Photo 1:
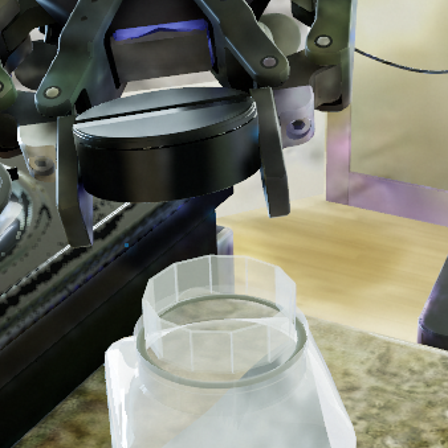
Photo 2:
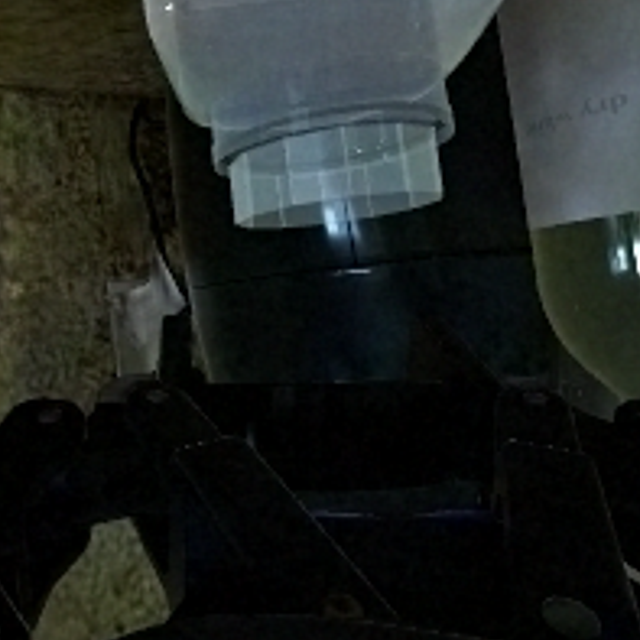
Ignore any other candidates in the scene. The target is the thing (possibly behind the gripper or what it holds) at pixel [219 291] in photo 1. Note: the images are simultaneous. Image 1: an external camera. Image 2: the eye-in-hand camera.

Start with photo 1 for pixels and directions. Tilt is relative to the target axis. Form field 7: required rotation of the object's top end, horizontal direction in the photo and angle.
Right, 5°
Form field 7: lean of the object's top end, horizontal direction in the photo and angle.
Left, 5°
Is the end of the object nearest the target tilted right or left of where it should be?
right
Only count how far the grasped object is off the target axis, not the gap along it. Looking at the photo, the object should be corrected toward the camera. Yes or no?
Yes
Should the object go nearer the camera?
Yes
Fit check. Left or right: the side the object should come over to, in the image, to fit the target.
Right
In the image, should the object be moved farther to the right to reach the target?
Yes
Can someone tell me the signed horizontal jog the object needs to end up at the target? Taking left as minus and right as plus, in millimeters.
+12.5 mm
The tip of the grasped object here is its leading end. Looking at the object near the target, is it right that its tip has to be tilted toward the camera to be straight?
No
